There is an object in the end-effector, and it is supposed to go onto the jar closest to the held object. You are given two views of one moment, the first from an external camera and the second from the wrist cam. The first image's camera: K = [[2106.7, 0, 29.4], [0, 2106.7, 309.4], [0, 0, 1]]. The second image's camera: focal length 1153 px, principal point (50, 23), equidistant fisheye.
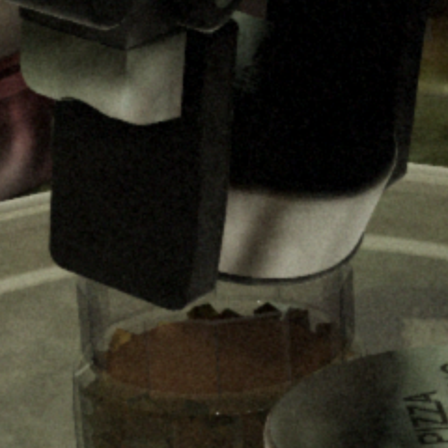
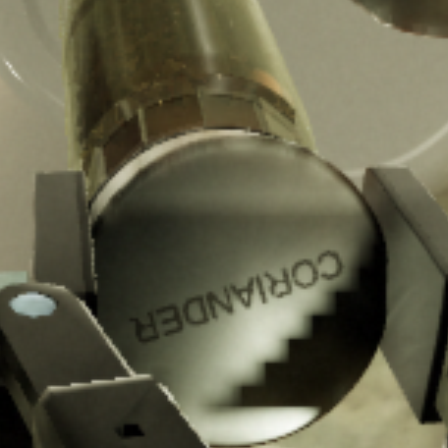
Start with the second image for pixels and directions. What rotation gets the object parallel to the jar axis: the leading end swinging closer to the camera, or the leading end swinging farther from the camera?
Closer

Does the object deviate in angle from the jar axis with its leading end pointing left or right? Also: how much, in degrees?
Left, 7 deg

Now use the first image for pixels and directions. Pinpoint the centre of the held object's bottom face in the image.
(207, 179)

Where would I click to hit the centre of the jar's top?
(213, 272)

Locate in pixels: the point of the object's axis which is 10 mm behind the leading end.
(232, 120)

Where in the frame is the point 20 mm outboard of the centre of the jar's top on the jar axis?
(204, 132)

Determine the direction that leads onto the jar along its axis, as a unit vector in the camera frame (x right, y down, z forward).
[0.09, 0.93, 0.36]

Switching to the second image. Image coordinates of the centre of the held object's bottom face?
(219, 278)

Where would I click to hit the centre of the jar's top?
(207, 225)

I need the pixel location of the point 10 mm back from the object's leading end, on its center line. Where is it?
(231, 290)

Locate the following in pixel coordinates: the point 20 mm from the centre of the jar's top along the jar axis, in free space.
(225, 306)

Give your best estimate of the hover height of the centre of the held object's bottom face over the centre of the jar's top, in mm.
13.4 mm

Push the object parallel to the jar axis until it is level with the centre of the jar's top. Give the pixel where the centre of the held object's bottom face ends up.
(207, 225)

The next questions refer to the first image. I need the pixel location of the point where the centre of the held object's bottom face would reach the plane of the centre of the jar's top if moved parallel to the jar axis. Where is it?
(213, 272)
